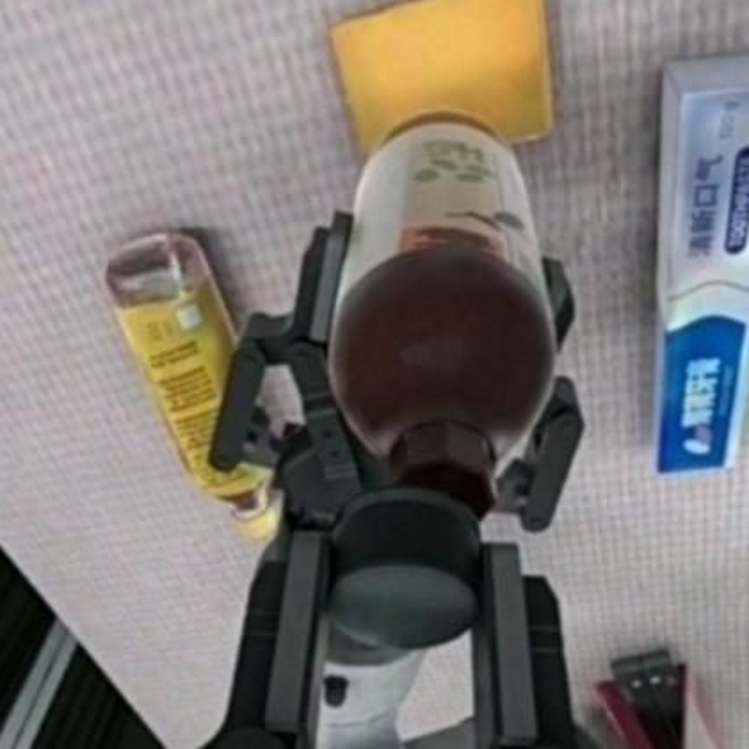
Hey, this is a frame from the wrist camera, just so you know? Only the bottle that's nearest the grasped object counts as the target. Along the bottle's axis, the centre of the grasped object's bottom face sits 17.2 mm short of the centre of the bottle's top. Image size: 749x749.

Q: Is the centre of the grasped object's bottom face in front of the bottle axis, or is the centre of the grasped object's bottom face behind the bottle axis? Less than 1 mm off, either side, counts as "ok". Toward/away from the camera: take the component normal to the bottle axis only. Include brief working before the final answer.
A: Leading end at (405, 535), bottle at (442, 498)
Gap along the axis ≈ 17.2 mm
Pushed straight on, it lands at (406, 477)
Its miss has a component of 20.9 px toward the viewer
Scale that way ≈ 3.41 px/mm
Offset = 20.9 / 3.41 = 6.1 mm
Answer: in front

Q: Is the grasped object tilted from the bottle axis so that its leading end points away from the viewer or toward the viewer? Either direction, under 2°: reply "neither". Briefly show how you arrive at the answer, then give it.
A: Leading end at (405, 535)
10 mm back along its center line: (403, 577)
If it were straight, that would be at (404, 574)
The difference has a component of 3.2 px away from the viewer
At about 3.53 px/mm, that's 3.2 / 3.53 = 0.9 mm
Its back end leans asin(0.9 / 10) = 5° that way, so its leading end points toward the viewer
Answer: toward
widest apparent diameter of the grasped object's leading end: 151 px
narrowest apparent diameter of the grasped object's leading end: 94 px
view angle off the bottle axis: 43°
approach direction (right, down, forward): [0.06, -0.65, 0.76]
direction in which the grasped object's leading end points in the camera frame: [0.07, -0.72, 0.69]
